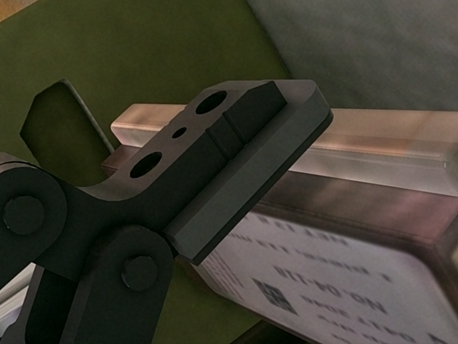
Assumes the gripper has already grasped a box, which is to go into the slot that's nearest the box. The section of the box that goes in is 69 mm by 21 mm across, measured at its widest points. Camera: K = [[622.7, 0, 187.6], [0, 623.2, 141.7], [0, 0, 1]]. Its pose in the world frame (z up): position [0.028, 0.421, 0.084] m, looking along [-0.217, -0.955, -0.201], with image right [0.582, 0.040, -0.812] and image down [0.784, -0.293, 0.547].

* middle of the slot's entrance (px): x=97, y=188
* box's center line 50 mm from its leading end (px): x=276, y=236
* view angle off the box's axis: 31 deg
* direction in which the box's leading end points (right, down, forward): [-0.51, -0.06, 0.86]
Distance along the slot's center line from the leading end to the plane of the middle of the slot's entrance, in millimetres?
Unclear from nearly end-on: about 1 to 22 mm. A look from the side would help.
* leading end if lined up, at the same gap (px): x=101, y=191
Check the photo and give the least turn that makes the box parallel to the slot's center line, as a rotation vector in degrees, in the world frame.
[11, -5, 10]
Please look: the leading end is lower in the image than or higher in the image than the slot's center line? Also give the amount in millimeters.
lower, 5.4 mm
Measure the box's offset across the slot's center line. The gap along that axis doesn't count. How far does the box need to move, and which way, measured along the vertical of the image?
5.4 mm toward the top
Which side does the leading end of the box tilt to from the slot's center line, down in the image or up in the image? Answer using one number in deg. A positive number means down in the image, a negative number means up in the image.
-1
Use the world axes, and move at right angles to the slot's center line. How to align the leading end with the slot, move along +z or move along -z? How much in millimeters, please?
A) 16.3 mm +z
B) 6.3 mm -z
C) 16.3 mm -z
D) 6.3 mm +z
A
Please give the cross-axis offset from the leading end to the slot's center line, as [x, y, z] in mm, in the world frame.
[-15.5, 6.6, 16.3]
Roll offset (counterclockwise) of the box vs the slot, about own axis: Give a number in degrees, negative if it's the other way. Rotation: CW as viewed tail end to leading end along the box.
8
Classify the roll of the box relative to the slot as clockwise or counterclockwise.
counterclockwise
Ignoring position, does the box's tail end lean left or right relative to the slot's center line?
right
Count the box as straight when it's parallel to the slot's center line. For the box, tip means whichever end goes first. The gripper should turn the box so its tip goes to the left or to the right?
So the tip goes to the right.
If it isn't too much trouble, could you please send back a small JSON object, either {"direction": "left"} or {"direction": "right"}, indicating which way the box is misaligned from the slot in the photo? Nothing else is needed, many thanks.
{"direction": "right"}
